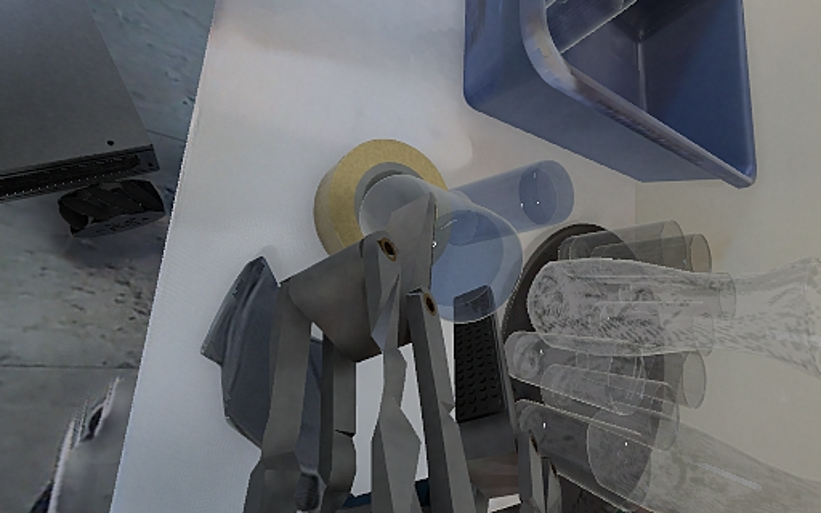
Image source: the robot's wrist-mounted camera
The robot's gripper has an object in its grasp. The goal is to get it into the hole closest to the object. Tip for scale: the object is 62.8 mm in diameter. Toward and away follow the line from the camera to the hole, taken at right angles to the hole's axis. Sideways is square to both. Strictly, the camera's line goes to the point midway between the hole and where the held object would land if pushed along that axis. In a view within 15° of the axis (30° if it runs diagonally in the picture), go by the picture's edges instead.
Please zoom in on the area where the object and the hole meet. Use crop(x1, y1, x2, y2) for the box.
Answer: crop(250, 0, 600, 350)
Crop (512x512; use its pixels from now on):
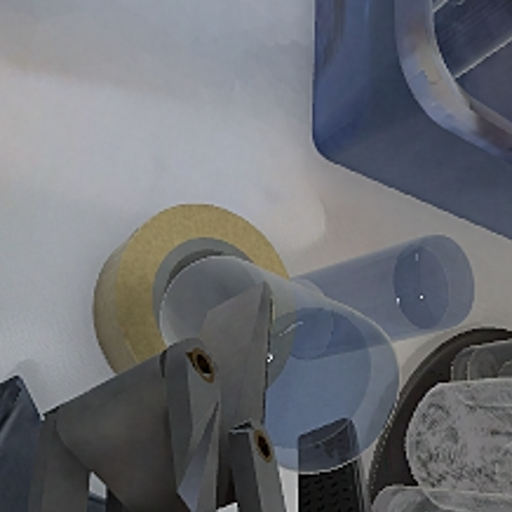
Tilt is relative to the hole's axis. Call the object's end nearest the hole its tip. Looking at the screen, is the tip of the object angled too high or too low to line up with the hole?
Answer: Too high
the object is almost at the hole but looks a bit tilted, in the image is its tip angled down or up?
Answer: its tip is angled up.
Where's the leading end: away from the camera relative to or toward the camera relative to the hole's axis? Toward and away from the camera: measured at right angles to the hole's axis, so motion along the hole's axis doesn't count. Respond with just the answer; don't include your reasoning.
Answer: Toward
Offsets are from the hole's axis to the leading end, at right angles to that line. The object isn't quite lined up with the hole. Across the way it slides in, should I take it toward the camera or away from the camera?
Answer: away
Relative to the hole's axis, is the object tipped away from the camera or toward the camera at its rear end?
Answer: Toward
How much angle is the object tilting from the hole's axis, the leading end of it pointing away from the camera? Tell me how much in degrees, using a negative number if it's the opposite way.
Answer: +21.4
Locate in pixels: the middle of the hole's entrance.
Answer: [216, 305]
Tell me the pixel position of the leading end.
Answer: [220, 317]
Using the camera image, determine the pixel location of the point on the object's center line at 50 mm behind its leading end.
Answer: [251, 340]
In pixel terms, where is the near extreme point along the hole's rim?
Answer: [168, 322]
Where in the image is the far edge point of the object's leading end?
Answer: [275, 303]
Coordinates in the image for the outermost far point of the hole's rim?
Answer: [258, 290]
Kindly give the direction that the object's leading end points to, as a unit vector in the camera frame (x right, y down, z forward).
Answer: [-0.29, -0.31, 0.91]
